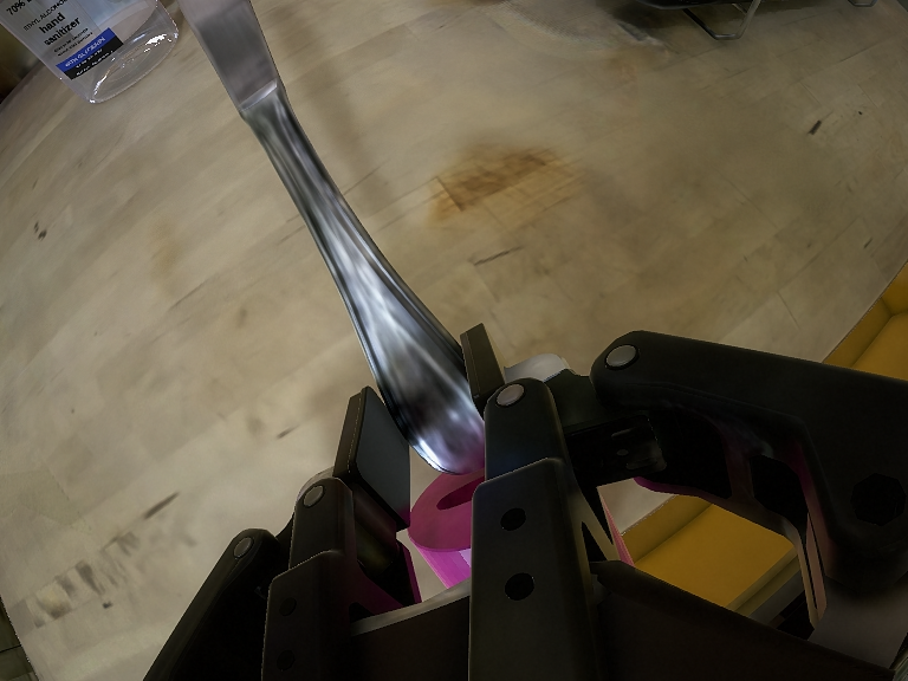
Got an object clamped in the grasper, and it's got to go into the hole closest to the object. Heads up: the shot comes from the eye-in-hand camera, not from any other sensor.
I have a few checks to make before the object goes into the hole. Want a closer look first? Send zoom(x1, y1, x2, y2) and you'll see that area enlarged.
zoom(210, 130, 690, 610)
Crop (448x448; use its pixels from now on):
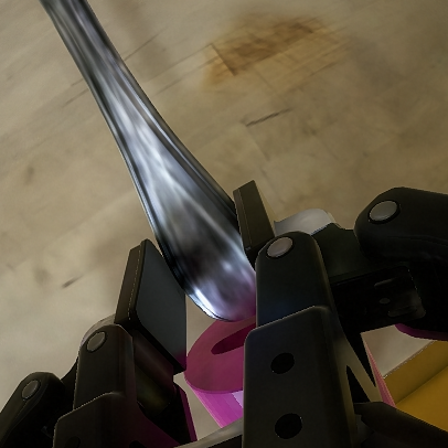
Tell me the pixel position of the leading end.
(252, 315)
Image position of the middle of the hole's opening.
(259, 329)
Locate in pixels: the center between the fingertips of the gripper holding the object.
(207, 241)
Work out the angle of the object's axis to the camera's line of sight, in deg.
66 deg
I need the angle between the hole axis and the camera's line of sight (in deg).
64 deg
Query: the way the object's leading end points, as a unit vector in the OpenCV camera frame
[0.50, 0.85, 0.15]
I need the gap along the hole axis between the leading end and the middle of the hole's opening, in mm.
2 mm
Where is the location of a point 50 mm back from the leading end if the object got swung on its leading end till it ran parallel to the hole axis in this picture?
(168, 172)
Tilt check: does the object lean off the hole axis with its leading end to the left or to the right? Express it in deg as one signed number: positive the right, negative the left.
+1
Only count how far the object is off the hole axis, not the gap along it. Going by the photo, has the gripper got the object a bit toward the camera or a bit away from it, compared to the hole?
A bit away from the camera, 6 mm.
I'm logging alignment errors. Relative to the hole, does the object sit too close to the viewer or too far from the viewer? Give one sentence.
It sits too far from the viewer.
